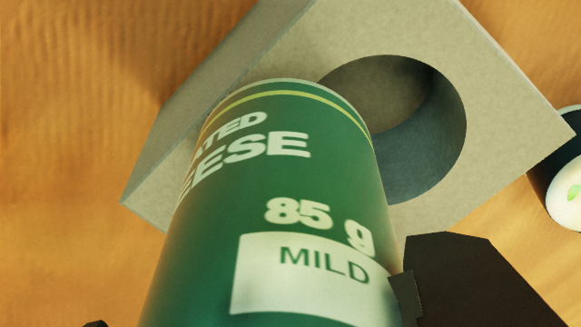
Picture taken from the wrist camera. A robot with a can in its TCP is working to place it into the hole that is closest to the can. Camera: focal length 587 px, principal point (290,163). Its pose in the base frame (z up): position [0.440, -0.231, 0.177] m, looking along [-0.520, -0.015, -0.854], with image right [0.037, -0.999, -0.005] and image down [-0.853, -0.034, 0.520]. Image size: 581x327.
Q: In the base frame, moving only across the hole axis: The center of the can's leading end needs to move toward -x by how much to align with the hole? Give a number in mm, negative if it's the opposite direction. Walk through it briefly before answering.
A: Move to the right ≈ 22.3 mm, along [0.17, -0.99, 0.00]
Move further from the camera ≈ 0.6 mm, along [-0.99, -0.17, 0.00]
x: 22.3 × 0.17 + 0.6 × -0.99 = 3.2 mm
Answer: -3.2

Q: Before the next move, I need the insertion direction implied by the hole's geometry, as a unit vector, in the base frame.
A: [0.00, 0.00, -1.00]

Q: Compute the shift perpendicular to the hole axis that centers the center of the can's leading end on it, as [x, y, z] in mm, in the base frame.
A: [3.2, -22.1, 0.0]

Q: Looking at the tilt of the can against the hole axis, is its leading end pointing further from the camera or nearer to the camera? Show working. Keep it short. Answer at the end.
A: If it were straight, the can would be seen about 31° from end-on
It's seen about 28° from end-on
Its tail end leans 31 - 28 = 3° nearer to the camera, so its leading end points further from the camera
Answer: further

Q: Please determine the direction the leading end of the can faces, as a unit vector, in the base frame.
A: [-0.05, -0.01, -1.00]

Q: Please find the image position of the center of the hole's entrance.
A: (379,136)

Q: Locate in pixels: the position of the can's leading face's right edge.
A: (372,149)

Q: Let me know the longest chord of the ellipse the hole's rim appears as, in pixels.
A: 174

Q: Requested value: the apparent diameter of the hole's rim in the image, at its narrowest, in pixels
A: 150

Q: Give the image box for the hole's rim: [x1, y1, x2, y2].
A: [293, 54, 466, 206]

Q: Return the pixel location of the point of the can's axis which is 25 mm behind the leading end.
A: (282,222)

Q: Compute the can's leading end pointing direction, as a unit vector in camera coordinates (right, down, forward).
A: [0.01, -0.48, 0.88]

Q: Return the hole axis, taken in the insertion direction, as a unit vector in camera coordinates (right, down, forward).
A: [0.00, -0.52, 0.85]

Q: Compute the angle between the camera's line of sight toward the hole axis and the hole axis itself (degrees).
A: 30

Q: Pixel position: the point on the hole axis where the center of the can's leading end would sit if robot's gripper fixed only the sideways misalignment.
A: (383,151)

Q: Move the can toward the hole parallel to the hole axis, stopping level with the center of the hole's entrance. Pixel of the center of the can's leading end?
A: (285,145)

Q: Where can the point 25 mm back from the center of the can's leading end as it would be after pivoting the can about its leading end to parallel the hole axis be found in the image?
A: (283,227)

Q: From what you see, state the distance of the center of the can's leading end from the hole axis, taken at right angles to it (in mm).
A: 22.3
